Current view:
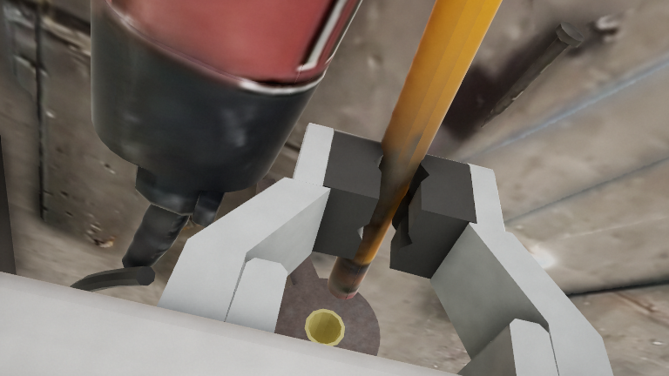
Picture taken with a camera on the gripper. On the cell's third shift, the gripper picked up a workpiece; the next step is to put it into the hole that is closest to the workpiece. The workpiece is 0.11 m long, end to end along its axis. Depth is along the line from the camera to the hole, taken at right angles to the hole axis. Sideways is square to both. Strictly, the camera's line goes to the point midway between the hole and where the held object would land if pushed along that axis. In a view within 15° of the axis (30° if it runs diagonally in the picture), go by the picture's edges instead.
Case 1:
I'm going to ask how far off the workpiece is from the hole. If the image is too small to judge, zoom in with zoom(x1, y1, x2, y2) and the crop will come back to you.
zoom(230, 176, 430, 376)
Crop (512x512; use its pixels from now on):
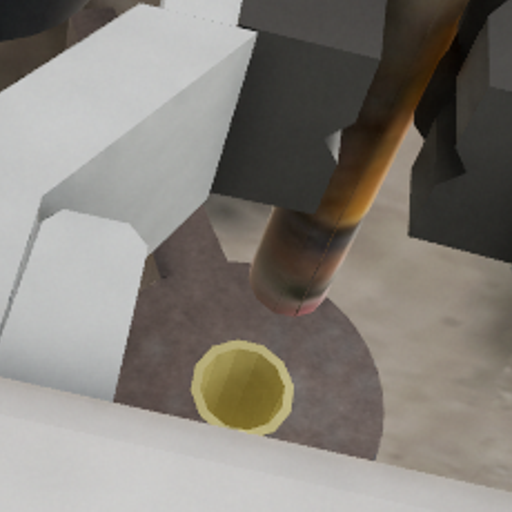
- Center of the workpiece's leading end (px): (283, 289)
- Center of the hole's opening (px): (242, 388)
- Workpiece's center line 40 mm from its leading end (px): (393, 41)
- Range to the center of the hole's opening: 15.5 cm
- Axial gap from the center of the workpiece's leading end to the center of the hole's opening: 32.1 mm
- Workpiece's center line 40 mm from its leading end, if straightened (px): (388, 38)
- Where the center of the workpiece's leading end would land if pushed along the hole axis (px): (230, 418)
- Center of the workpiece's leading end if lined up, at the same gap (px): (297, 257)
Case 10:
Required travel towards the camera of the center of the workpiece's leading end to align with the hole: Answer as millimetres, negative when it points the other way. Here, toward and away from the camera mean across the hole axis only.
-4.4
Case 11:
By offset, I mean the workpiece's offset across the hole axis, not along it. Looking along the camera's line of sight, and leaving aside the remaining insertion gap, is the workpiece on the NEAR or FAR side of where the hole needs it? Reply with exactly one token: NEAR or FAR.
NEAR
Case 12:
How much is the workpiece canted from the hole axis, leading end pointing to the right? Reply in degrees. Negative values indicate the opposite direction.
-1
